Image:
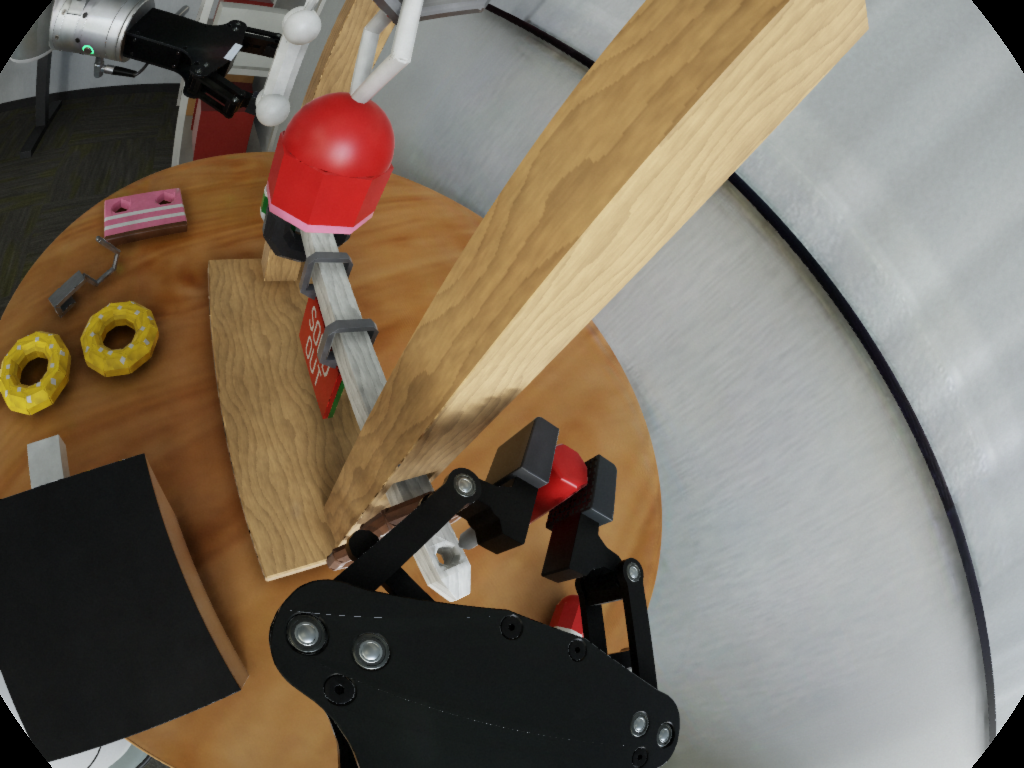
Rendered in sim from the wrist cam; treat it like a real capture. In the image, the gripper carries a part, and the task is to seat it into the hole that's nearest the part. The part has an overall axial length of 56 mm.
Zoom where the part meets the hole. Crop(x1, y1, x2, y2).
crop(410, 490, 510, 590)
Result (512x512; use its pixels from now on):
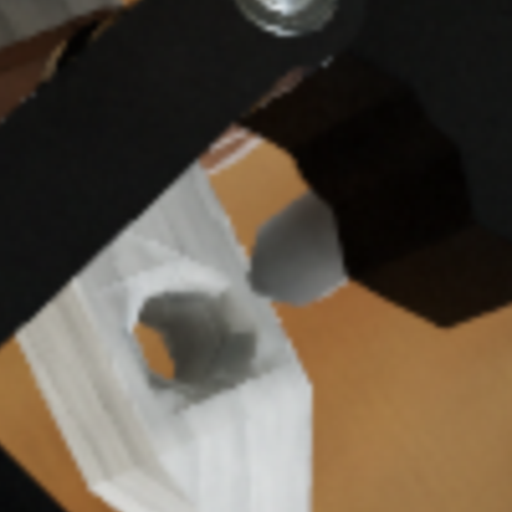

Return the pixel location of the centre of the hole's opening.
(191, 329)

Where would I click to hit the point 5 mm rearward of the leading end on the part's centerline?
(300, 255)

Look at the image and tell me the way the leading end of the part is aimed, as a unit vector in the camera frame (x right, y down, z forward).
[-0.58, 0.62, 0.53]

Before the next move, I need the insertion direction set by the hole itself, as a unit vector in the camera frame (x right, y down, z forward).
[-0.52, 0.56, 0.64]

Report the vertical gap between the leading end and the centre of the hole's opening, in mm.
4 mm

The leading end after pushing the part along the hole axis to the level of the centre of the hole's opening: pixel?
(240, 295)

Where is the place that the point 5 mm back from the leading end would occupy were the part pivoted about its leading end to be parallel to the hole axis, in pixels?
(295, 263)

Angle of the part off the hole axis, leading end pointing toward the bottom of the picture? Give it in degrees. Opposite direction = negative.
7

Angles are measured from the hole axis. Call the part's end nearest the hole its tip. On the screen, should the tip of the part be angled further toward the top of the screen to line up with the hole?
Yes

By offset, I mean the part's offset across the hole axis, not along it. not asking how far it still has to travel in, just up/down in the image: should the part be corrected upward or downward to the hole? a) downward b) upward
a

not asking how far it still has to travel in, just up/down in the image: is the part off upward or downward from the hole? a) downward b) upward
b

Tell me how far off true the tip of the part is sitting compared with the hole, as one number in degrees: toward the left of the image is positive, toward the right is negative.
4°

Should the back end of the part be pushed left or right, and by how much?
Left, 4°

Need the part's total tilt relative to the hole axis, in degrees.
8°
